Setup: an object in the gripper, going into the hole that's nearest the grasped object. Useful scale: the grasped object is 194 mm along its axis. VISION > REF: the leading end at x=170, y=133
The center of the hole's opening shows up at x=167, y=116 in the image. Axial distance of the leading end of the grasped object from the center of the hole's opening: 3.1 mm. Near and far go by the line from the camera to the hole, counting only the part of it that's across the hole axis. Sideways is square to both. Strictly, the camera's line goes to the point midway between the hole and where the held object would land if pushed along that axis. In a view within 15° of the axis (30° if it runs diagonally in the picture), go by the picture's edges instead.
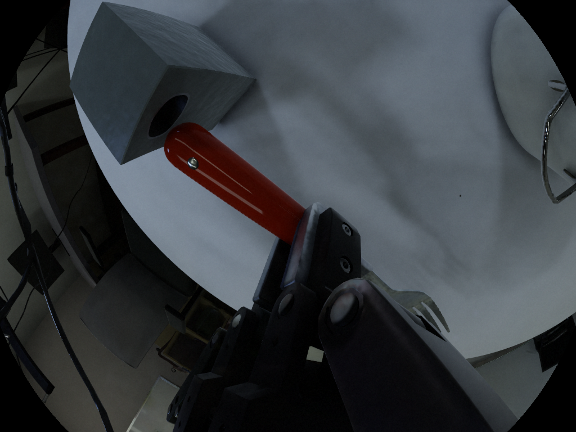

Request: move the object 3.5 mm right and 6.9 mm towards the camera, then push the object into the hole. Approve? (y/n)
No. Swing the object's back end 11° left, pivoting on its leading end. Then make that move, and push it straight in.
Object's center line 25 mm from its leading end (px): x=219, y=169
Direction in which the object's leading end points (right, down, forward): [-0.78, -0.57, -0.26]
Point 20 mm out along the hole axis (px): x=201, y=154
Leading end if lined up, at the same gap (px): x=172, y=122
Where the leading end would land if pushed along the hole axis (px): x=165, y=128
